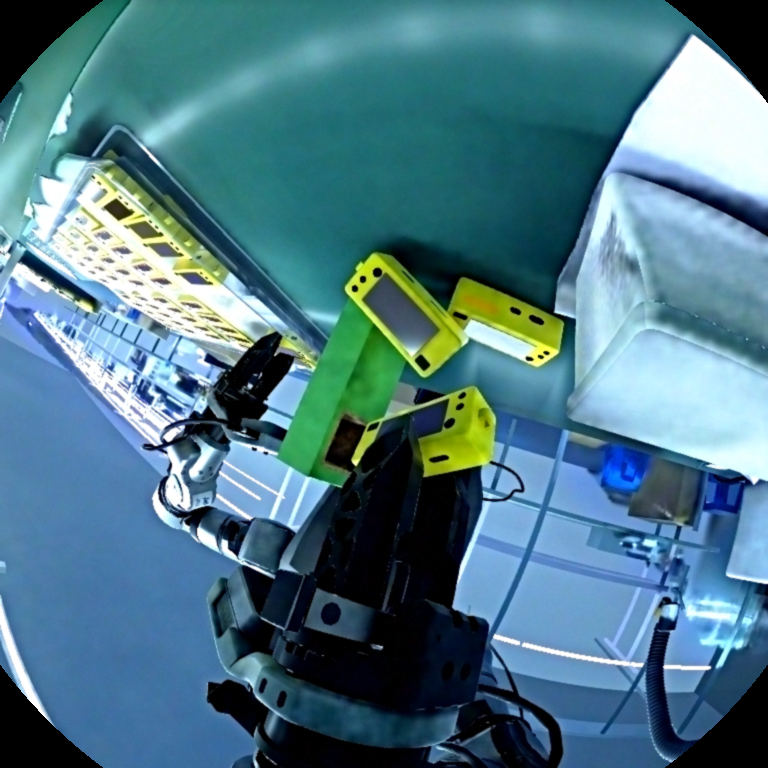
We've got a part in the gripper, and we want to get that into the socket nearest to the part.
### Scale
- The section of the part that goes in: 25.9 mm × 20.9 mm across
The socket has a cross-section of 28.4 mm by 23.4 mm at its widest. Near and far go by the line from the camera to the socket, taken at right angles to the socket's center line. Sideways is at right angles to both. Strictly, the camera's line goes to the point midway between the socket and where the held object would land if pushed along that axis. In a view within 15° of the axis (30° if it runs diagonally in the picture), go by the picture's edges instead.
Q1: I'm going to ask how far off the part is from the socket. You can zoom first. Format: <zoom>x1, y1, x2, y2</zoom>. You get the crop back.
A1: <zoom>230, 320, 550, 640</zoom>
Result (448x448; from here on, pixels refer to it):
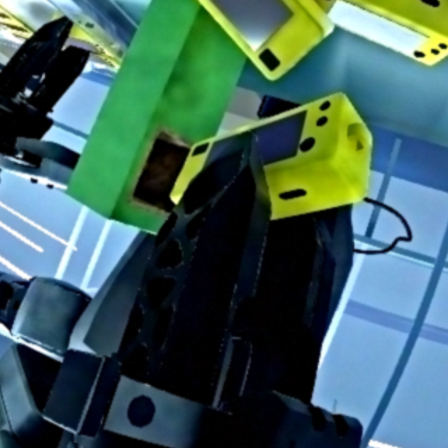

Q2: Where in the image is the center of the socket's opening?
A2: (165, 174)

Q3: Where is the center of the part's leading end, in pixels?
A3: (198, 187)

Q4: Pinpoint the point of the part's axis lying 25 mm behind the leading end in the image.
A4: (254, 172)

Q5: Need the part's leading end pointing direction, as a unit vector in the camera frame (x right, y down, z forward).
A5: [-0.74, 0.32, 0.60]

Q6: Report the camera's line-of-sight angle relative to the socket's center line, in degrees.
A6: 43

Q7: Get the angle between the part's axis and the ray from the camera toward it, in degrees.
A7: 47

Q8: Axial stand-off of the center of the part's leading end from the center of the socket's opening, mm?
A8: 23.1 mm

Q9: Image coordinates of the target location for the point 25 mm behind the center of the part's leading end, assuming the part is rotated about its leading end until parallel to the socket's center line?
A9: (253, 207)

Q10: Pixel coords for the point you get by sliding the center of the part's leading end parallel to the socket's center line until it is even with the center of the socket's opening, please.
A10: (156, 172)

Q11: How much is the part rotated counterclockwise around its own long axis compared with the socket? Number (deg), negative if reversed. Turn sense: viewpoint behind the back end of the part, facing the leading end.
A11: -22

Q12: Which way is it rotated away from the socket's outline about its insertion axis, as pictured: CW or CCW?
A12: CW

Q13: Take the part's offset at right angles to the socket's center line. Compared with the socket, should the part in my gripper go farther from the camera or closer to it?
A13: It should go farther from the camera.

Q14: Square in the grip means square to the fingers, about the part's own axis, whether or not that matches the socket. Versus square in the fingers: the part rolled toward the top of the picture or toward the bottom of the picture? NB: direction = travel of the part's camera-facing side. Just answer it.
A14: Up

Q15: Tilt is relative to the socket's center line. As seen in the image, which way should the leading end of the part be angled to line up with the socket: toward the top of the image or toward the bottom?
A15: top

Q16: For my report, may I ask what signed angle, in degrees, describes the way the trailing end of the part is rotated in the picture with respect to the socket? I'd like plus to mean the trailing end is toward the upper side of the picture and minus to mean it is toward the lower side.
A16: +25°
